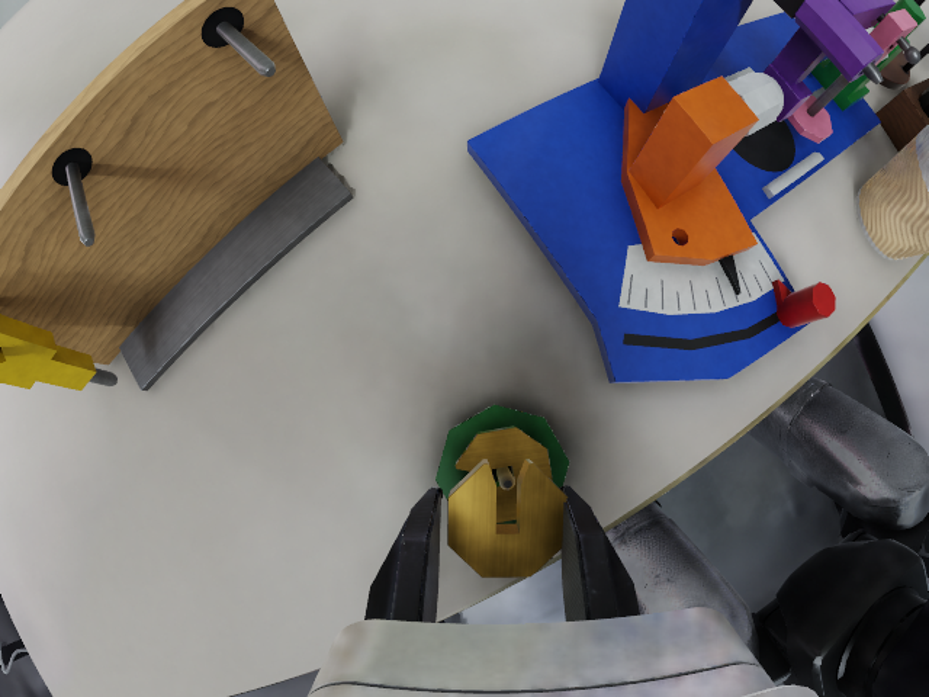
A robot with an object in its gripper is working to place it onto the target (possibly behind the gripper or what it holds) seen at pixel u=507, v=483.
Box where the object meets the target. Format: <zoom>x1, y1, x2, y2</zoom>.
<zoom>410, 430, 600, 620</zoom>
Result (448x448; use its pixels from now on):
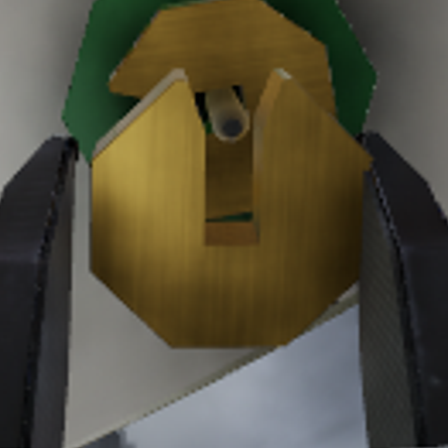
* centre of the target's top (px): [231, 126]
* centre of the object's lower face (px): [226, 196]
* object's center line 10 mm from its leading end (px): [230, 212]
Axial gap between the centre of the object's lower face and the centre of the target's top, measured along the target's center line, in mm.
Hard to tell when looking along the axis: roughly 0 to 15 mm. A side view would settle it.
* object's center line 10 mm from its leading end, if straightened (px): [230, 213]
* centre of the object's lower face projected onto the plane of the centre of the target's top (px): [222, 181]
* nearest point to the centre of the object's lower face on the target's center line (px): [236, 138]
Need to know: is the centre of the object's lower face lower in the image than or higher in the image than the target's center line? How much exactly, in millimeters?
lower, 8.3 mm
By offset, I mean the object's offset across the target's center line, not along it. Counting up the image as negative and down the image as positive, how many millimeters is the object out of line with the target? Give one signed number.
+8.3 mm
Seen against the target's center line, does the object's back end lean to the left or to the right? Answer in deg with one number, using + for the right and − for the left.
0
